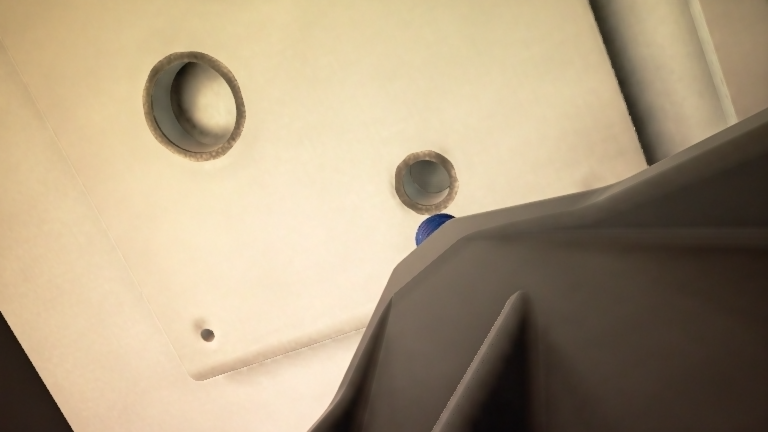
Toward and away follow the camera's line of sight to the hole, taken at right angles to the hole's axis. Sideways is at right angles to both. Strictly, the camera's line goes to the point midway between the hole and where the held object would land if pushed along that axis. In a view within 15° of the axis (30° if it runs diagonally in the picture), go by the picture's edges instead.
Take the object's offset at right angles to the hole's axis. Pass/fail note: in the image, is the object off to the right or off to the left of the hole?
Off to the right

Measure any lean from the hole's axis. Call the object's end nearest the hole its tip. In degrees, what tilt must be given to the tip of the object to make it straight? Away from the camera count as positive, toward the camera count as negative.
-9°

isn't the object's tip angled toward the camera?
no

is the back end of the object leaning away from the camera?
no

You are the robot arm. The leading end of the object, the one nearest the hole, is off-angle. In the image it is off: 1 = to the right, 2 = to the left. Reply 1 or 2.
2

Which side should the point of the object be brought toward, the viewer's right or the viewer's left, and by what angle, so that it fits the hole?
The viewer's right, 17°

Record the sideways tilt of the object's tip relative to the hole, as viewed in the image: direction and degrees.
Left, 17°
